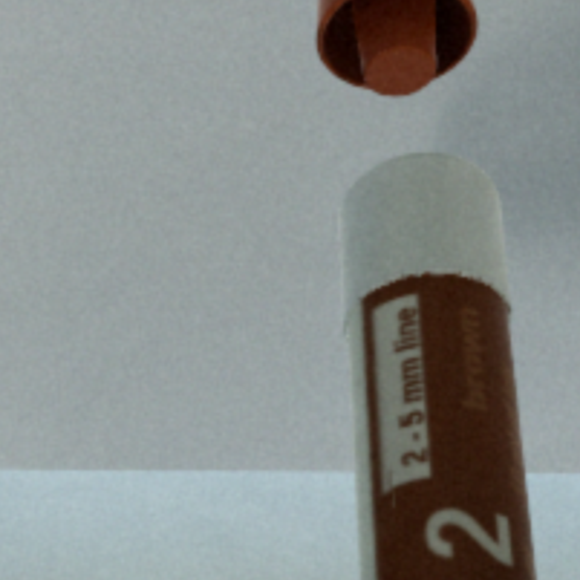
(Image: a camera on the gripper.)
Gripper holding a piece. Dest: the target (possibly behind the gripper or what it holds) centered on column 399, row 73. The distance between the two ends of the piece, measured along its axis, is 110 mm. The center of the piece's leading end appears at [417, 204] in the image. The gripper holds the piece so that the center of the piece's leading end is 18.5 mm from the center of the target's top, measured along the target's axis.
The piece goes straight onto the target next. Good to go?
Not yet. Tilt the piece's tail end 5° farther from the camera, pivoting on its leading end. Then slide it straight on.
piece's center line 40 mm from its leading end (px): [444, 511]
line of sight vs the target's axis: 49°
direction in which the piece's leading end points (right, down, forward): [0.03, -0.87, 0.50]
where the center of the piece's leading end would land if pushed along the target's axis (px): [405, 74]
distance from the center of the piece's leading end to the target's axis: 0.001 m
